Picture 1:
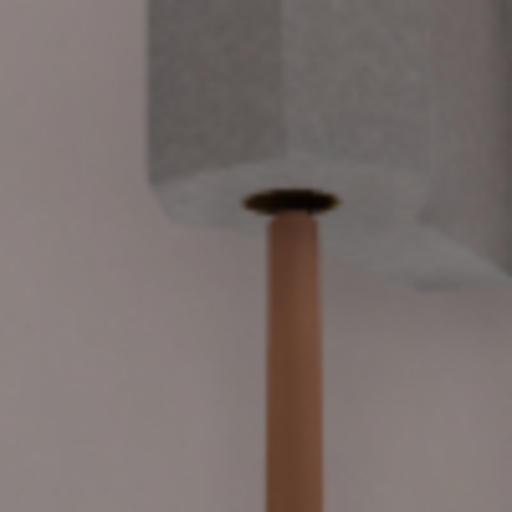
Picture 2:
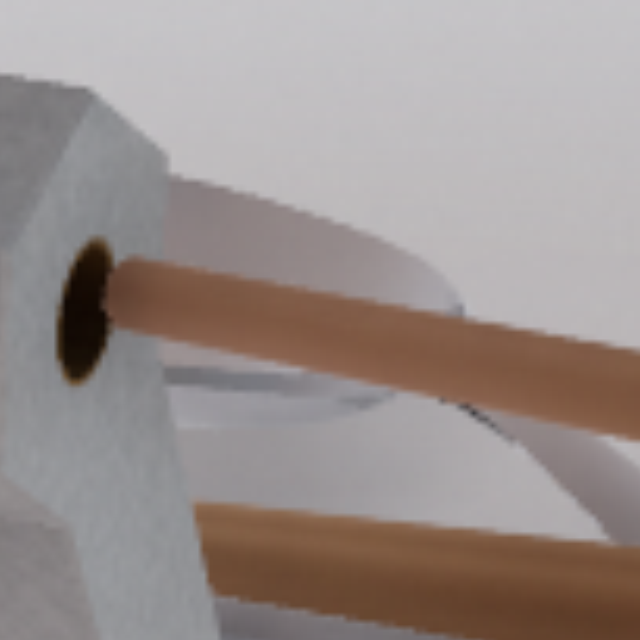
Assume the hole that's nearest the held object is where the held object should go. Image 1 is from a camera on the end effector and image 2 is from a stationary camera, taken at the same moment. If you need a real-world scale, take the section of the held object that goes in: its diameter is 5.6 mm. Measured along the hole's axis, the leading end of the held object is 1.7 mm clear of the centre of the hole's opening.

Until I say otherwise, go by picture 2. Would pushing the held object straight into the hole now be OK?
No. Swing the held object's back end 2° up in the image, pivoting on its leading end. Shift the held object 1.6 mm down in the image. Then slide it straight in.
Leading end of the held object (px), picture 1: (293, 215)
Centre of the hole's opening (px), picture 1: (290, 203)
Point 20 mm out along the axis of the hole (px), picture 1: (294, 410)
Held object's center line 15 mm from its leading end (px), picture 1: (294, 373)
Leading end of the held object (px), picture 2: (114, 290)
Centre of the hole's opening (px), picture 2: (86, 312)
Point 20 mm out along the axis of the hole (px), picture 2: (394, 362)
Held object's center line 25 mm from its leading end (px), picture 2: (498, 367)
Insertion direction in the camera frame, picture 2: [-0.92, -0.14, 0.37]
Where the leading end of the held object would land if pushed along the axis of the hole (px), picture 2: (89, 286)
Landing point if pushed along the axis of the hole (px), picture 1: (293, 198)
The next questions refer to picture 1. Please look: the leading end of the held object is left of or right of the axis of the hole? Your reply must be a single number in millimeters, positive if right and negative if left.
0.2
